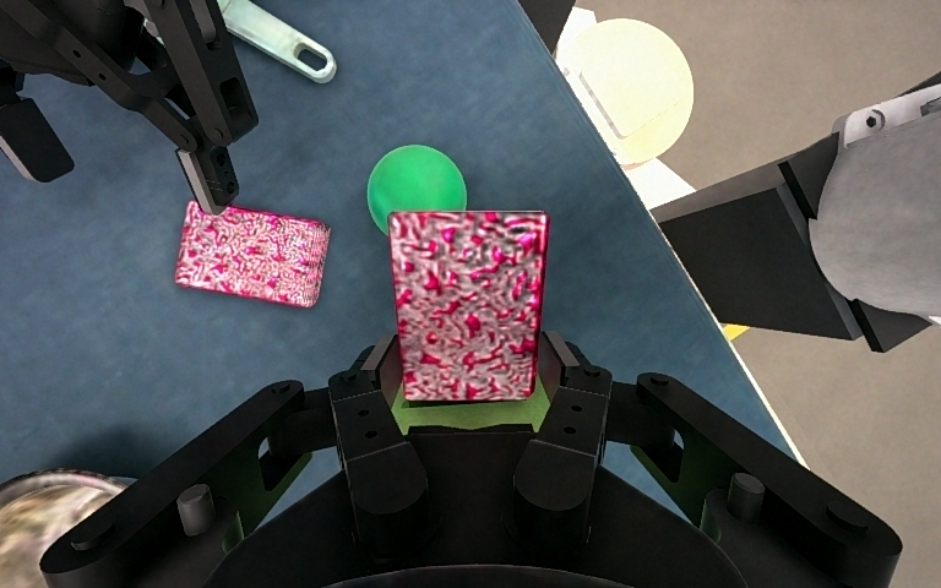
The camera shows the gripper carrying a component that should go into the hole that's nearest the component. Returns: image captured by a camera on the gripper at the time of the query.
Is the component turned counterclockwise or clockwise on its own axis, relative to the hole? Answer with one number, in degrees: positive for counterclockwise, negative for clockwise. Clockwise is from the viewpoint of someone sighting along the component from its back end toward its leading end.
-3
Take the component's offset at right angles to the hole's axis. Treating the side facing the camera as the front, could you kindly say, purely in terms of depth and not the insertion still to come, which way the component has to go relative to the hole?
Toward the back
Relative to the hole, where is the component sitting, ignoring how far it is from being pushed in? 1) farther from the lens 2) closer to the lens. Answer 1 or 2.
2
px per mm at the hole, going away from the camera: 1.5
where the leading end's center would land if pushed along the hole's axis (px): (470, 402)
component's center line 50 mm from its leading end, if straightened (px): (468, 309)
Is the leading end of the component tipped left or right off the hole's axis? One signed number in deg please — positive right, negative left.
-1
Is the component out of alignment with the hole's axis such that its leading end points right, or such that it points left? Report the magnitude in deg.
left, 1 degree
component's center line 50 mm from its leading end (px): (470, 304)
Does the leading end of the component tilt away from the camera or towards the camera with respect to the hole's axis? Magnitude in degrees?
towards, 4 degrees
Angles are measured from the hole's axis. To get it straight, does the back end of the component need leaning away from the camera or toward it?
Toward the camera
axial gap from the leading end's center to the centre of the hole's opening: 3 mm
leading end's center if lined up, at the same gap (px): (466, 395)
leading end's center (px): (470, 398)
